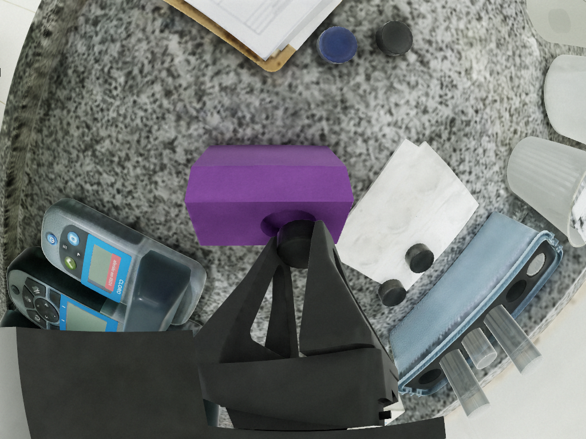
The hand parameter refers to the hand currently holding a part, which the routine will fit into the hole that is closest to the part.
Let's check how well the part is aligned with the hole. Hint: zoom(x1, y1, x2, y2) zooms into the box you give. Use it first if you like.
zoom(200, 160, 360, 320)
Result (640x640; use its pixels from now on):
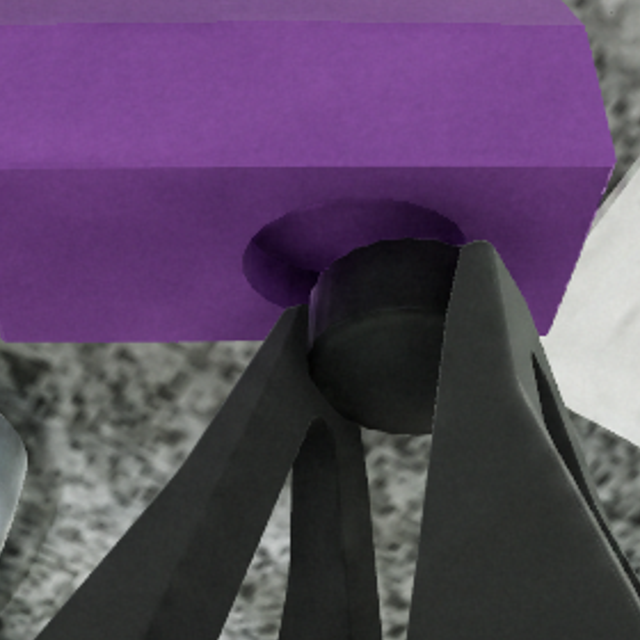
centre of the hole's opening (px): (356, 262)
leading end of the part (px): (412, 304)
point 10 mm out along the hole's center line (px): (360, 325)
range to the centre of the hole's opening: 16.5 cm
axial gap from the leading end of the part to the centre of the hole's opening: 8 mm
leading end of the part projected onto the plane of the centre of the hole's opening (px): (407, 253)
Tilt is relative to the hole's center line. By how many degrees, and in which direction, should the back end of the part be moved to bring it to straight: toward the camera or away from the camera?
12°, away from the camera
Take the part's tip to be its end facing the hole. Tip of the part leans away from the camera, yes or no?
Yes
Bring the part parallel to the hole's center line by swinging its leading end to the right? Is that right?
no
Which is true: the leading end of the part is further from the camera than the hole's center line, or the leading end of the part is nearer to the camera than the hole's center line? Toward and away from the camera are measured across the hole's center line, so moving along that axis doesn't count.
nearer
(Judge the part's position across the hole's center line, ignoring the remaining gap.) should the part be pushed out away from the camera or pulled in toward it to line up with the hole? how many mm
pushed out away from the camera, 1 mm
